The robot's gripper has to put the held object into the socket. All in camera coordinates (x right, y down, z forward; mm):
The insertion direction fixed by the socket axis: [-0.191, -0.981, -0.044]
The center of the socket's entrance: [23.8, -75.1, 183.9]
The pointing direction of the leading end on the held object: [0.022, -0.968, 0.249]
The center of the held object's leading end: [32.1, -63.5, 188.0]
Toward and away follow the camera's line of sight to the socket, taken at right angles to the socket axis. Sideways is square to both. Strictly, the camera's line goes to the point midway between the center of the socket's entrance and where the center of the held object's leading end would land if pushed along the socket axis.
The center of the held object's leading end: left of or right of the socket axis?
Right
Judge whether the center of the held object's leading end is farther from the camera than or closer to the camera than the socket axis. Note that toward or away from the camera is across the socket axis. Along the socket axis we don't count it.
Farther
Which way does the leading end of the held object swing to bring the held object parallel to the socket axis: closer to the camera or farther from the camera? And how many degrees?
Closer, 19°
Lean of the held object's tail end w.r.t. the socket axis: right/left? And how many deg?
Left, 8°
